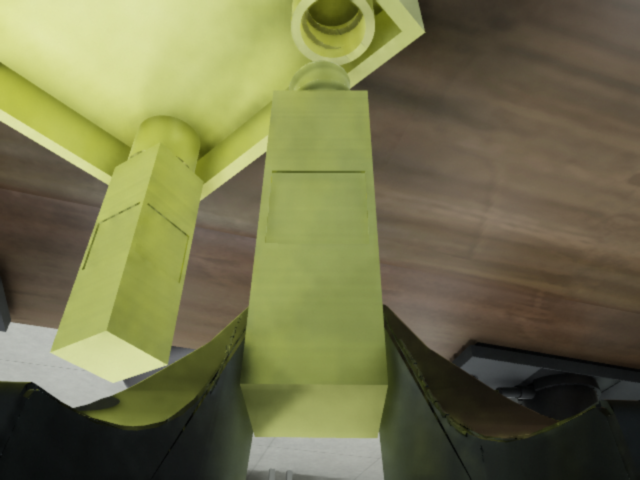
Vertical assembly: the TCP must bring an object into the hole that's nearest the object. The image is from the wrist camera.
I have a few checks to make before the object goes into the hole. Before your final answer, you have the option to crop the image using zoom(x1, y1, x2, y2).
zoom(160, 0, 510, 350)
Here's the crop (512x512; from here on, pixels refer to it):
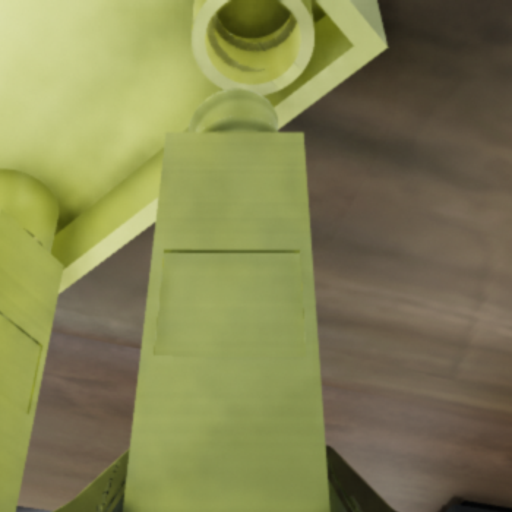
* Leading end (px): [237, 122]
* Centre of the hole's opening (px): [253, 41]
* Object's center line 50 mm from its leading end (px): [234, 261]
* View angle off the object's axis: 34 degrees
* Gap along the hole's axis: 22 mm
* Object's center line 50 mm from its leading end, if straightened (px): [236, 261]
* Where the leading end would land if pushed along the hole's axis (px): [237, 73]
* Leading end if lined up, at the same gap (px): [254, 89]
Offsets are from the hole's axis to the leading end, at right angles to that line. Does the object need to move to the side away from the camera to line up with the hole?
No
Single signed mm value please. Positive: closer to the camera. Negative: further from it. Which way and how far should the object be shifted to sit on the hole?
9
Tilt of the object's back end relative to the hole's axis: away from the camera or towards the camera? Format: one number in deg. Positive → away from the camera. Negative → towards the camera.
0
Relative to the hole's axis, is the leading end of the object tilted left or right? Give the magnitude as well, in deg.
Right, 1 degree
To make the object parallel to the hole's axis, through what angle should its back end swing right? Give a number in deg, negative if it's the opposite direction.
+1
